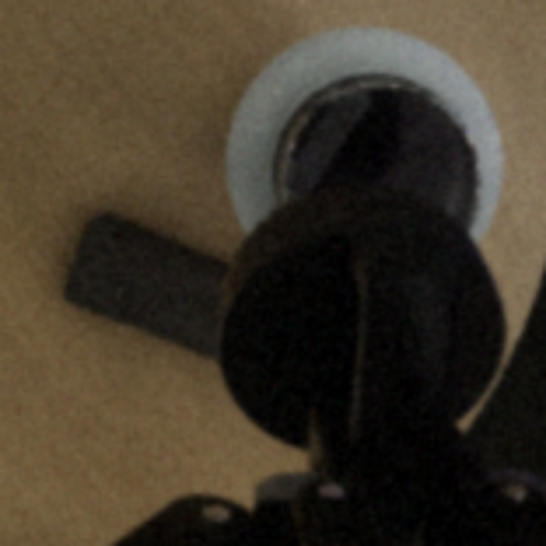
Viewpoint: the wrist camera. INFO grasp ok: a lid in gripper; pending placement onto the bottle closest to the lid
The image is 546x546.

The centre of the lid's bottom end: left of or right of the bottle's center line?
left
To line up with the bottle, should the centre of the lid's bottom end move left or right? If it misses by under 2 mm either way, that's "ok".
right
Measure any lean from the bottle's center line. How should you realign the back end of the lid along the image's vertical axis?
Tilt it up
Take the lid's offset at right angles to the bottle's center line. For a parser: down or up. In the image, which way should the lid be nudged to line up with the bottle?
up
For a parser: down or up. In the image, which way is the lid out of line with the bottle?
down
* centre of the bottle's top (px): (382,183)
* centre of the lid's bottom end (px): (355,303)
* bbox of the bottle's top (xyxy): [279, 82, 481, 281]
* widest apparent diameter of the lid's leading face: 266 px
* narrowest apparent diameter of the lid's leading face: 220 px
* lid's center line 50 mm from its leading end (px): (381,441)
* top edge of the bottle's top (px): (387,80)
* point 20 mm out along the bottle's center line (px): (393,194)
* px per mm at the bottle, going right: 3.5
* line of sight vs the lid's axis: 35°
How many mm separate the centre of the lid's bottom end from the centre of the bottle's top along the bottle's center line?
Can't tell exactly from nearly end-on: roughly 10 to 34 mm. A side view would settle it.
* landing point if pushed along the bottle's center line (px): (345,274)
